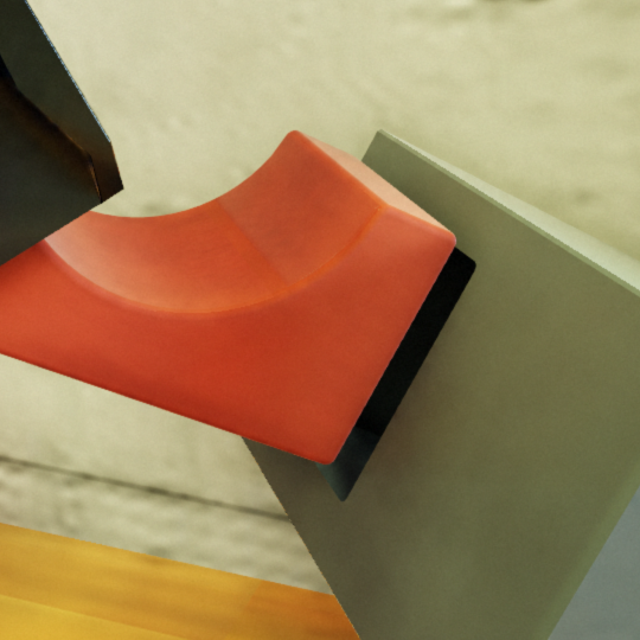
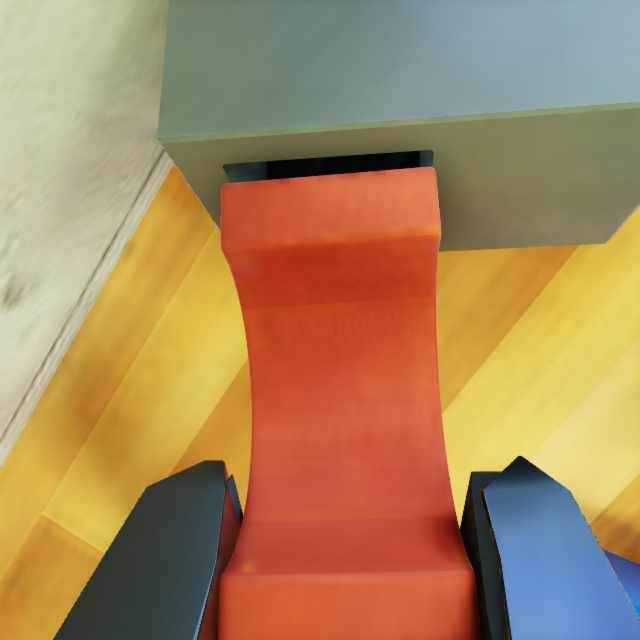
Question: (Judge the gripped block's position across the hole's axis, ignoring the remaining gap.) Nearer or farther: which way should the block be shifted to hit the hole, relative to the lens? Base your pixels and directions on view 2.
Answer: Farther
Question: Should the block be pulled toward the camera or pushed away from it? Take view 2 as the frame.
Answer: pushed
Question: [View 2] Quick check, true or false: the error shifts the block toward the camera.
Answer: True
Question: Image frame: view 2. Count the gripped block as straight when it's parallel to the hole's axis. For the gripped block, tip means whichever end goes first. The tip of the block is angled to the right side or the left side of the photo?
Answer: It is angled to the left side.
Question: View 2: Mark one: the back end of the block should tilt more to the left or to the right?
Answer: left
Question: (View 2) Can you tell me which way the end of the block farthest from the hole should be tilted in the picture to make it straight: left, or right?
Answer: Left
